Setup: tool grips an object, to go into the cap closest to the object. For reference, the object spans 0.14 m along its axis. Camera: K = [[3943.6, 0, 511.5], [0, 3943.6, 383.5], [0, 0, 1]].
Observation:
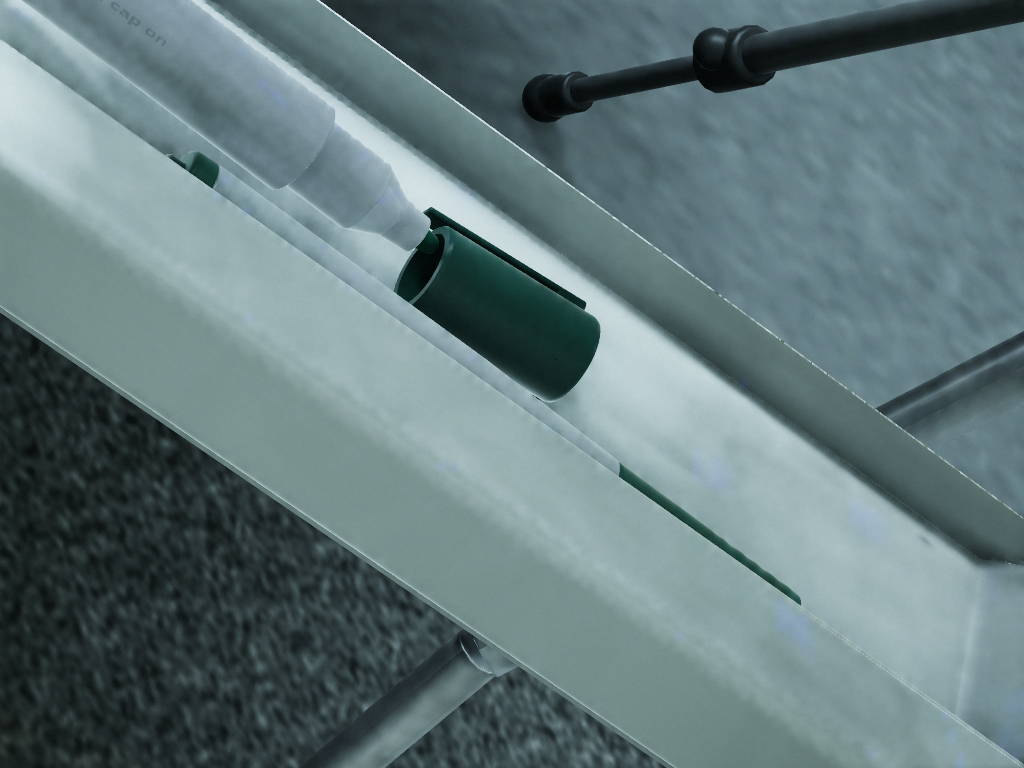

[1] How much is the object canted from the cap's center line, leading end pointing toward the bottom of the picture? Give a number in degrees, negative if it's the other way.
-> +5

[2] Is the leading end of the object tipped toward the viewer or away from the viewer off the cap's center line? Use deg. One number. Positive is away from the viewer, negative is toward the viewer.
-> 0

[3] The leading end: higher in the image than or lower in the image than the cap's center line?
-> higher

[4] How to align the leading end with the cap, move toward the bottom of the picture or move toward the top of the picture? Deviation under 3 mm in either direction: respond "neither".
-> down

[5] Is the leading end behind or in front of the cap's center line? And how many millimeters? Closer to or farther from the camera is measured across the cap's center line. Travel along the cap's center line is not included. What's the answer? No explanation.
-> in front, 3.2 mm

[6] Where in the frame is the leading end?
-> [435, 248]

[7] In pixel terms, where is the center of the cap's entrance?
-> [420, 268]

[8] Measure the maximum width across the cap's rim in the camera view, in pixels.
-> 80 px

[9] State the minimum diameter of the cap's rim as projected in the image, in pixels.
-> 27 px

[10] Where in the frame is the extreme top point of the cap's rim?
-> [441, 234]

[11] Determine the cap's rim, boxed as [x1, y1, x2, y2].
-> [397, 233, 444, 303]

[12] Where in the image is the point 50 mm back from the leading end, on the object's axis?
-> [212, 79]

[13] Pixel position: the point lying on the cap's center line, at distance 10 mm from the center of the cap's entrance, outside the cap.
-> [374, 240]

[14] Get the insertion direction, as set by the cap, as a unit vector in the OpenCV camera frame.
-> [0.80, 0.48, 0.37]

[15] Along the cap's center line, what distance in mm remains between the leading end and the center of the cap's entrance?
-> 0.8 mm

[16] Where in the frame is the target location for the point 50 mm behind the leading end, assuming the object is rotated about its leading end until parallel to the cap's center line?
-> [196, 102]

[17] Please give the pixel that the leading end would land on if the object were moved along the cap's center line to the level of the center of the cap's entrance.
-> [439, 251]
